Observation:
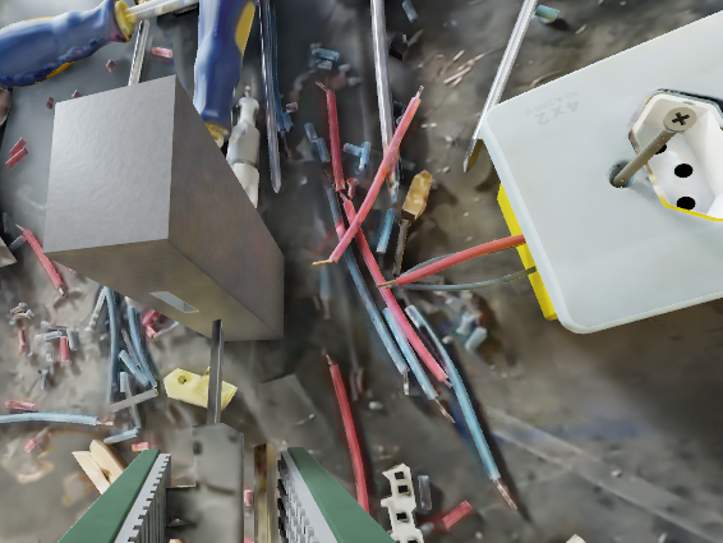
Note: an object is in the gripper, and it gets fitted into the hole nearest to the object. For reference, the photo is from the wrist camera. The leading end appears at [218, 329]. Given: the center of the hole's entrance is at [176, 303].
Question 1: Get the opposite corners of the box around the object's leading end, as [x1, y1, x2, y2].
[212, 318, 224, 338]
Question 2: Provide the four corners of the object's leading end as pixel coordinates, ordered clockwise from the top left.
[212, 318], [220, 319], [224, 338], [217, 338]
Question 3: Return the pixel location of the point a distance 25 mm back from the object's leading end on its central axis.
[216, 410]
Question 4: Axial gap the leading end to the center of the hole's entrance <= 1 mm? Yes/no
No
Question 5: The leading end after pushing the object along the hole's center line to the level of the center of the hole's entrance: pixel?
[219, 301]
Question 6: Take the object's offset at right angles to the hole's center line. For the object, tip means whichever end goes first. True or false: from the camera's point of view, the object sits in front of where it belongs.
True
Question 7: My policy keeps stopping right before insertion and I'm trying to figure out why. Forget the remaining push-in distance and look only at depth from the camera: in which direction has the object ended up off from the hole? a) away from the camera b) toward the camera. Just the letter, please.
b
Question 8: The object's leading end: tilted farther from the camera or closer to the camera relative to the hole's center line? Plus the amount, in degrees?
7° farther
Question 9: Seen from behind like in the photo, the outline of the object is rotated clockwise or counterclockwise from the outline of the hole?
clockwise
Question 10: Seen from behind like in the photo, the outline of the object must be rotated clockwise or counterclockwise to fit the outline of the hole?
counterclockwise
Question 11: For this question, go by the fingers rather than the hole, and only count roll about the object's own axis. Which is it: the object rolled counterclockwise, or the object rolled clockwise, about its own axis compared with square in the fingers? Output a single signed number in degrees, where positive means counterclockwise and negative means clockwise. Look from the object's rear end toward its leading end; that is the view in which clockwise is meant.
3
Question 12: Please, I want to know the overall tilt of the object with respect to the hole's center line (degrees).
7
